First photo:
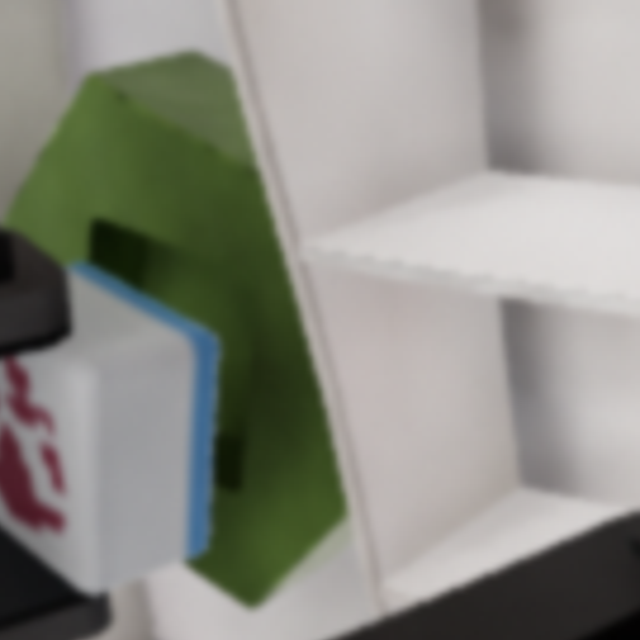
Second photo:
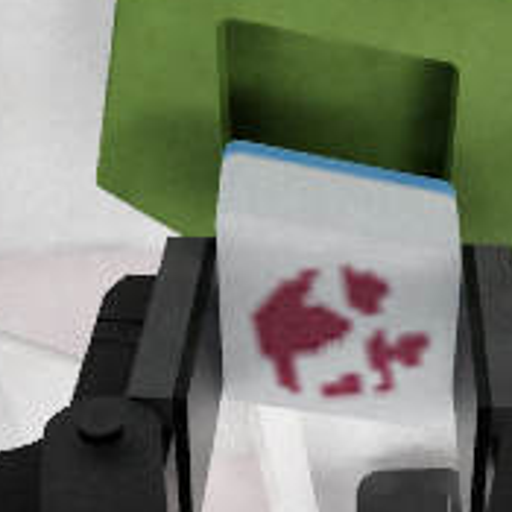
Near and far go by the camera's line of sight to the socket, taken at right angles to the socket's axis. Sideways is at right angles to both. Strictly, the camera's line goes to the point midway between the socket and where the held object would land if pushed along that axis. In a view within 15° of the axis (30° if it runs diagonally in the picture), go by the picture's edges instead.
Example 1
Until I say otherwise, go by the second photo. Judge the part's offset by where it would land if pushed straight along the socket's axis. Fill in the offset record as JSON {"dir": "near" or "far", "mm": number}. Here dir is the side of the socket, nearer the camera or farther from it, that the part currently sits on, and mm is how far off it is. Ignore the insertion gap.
{"dir": "far", "mm": 10}

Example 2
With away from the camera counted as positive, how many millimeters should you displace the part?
-10 mm

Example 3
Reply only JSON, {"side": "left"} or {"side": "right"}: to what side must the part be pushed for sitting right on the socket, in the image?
{"side": "left"}

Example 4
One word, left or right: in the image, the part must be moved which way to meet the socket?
left

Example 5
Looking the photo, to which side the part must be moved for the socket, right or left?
Left

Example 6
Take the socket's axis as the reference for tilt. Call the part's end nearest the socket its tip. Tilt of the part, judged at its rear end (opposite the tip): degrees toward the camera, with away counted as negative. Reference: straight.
9°

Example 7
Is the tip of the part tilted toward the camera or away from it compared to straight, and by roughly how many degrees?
Away from the camera, 9°

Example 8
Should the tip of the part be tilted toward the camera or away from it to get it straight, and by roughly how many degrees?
Toward the camera, 9°
